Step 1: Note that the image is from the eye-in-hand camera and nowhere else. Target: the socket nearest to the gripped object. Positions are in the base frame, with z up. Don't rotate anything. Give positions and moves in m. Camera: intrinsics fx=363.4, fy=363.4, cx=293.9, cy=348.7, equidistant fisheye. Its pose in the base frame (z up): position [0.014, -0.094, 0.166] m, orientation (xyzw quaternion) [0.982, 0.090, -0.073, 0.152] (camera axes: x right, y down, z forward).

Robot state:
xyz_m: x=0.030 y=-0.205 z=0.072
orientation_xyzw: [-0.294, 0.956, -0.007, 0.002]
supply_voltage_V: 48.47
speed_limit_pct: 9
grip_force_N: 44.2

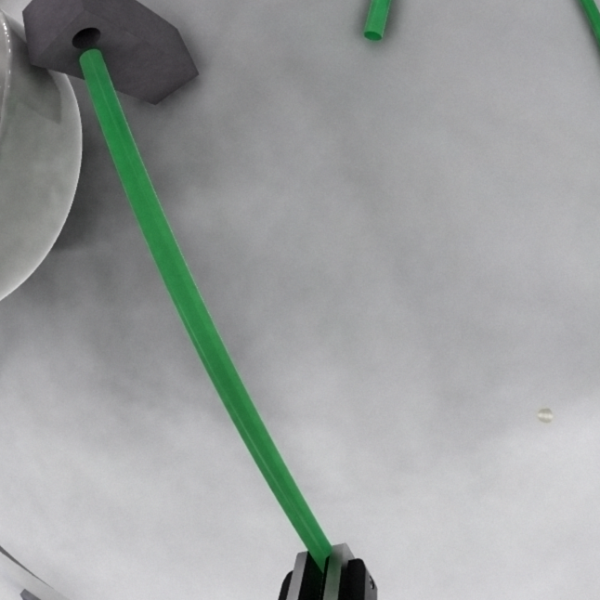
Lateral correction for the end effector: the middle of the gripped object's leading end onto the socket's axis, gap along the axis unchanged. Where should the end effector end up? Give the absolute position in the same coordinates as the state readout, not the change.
x=0.034 y=-0.202 z=0.079
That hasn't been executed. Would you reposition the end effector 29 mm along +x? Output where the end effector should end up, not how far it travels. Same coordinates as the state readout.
x=0.059 y=-0.205 z=0.072
